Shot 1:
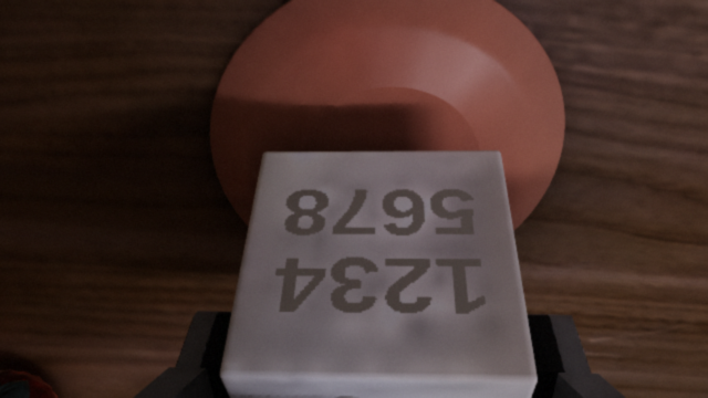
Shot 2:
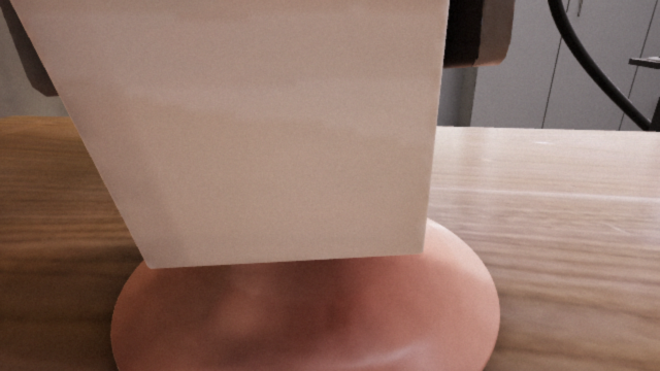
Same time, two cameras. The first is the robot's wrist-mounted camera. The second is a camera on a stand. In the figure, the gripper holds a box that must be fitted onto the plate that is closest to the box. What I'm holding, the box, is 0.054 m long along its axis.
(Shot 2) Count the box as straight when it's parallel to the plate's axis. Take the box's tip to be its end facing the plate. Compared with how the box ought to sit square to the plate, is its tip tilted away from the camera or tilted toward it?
Away from the camera

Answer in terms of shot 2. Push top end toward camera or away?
away

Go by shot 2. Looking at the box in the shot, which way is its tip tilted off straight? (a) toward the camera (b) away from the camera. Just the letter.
b

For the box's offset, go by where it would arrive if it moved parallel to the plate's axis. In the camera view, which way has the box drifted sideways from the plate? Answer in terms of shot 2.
To the left

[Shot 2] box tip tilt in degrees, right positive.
4

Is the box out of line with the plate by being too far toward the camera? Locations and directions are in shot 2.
Yes

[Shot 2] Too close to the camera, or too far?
Too close.

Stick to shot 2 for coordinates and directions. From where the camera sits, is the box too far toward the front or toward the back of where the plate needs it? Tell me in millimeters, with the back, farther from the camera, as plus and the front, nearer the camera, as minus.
-3.5 mm
